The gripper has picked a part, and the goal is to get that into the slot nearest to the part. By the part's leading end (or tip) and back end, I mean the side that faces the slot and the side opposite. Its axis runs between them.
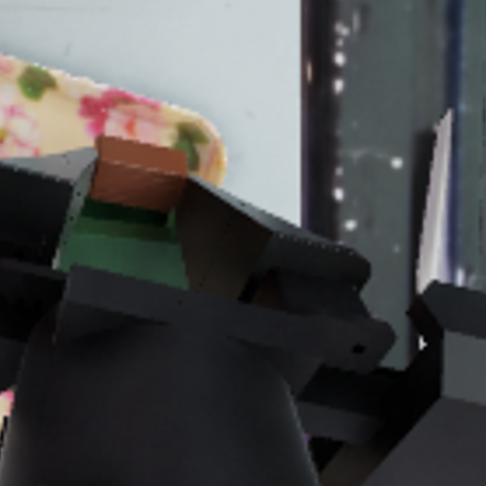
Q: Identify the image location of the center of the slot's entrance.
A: (125,211)

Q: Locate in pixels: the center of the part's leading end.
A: (128,196)

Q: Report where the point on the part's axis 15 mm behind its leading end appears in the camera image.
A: (139,166)

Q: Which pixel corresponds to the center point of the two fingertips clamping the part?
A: (141,170)

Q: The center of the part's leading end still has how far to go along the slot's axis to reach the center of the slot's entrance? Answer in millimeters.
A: 6.9 mm

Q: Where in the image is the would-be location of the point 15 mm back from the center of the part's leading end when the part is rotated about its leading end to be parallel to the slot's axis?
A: (134,161)

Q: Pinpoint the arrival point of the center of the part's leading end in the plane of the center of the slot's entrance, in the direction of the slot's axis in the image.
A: (125,211)

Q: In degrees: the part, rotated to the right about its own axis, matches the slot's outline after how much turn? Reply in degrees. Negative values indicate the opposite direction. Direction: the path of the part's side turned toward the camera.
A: -4

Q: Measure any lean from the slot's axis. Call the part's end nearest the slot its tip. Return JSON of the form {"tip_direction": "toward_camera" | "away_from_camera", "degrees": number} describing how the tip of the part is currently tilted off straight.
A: {"tip_direction": "away_from_camera", "degrees": 9}

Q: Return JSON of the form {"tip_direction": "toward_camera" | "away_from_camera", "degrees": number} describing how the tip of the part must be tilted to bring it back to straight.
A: {"tip_direction": "toward_camera", "degrees": 9}

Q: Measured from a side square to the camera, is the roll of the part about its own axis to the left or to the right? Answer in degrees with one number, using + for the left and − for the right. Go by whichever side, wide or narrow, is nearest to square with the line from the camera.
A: -16

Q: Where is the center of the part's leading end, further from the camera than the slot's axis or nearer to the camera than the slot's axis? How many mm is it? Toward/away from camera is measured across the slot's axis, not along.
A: Hard to tell from this view: somewhere between 7.0 mm nearer and 5.0 mm further. A closer look or another angle would help.

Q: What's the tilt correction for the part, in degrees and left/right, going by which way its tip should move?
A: 8° right

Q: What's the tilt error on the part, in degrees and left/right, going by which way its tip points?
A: 8° left
